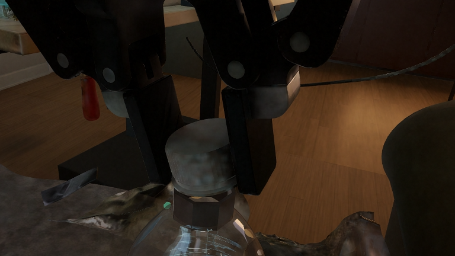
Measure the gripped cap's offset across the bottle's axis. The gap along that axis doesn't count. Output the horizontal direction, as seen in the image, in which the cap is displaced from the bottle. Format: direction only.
right
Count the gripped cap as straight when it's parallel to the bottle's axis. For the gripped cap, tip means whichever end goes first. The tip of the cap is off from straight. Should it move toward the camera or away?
toward
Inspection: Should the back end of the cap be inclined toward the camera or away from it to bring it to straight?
The back end should be inclined 2° away from the camera.
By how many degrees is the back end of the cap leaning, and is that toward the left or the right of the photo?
17°, toward the left.
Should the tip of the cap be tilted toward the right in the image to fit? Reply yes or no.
no
